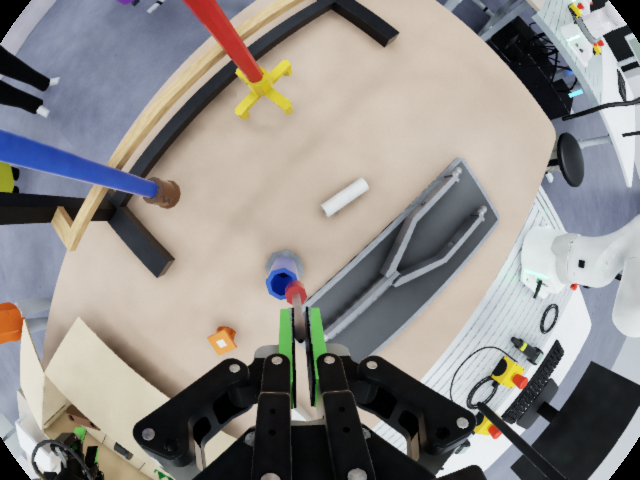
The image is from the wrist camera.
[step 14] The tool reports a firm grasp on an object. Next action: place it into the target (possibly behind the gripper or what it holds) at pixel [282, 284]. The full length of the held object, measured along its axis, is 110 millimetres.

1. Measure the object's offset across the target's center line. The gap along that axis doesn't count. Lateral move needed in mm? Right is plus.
-12.5 mm
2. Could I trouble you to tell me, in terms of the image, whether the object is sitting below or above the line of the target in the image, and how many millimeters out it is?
Below, 5.3 mm
